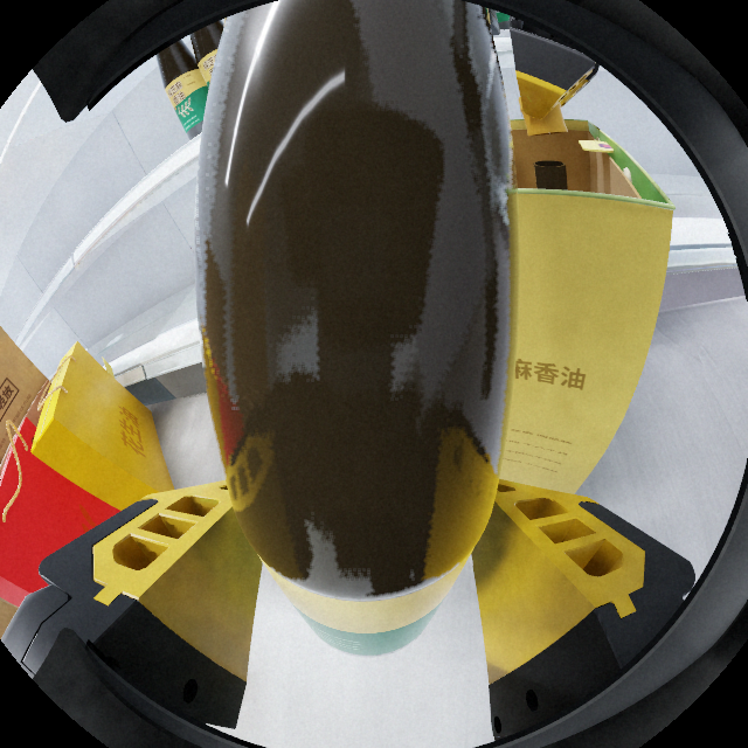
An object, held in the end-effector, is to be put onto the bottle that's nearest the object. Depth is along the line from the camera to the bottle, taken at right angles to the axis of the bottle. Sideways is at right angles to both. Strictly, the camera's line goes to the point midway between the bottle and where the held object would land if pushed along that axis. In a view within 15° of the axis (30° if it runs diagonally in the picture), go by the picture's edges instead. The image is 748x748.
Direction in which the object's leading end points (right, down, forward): [0.33, 0.78, 0.53]

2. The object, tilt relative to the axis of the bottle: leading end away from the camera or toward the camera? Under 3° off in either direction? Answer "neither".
Toward

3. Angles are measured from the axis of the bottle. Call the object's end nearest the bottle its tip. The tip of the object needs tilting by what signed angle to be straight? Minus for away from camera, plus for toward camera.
-10°
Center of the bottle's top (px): (549, 163)
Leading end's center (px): (547, 133)
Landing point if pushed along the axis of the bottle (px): (551, 162)
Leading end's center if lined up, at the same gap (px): (545, 134)
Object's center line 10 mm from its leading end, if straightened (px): (546, 122)

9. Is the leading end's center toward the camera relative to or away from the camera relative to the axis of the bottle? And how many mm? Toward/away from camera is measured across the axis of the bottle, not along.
Hard to tell from this view: probably between 3.0 mm toward and 16.0 mm away. A closer look or another angle would help.
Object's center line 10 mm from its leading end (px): (544, 122)

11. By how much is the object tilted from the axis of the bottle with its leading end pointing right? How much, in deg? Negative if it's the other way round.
+6

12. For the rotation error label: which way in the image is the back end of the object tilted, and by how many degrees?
Left, 6°
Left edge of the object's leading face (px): (528, 136)
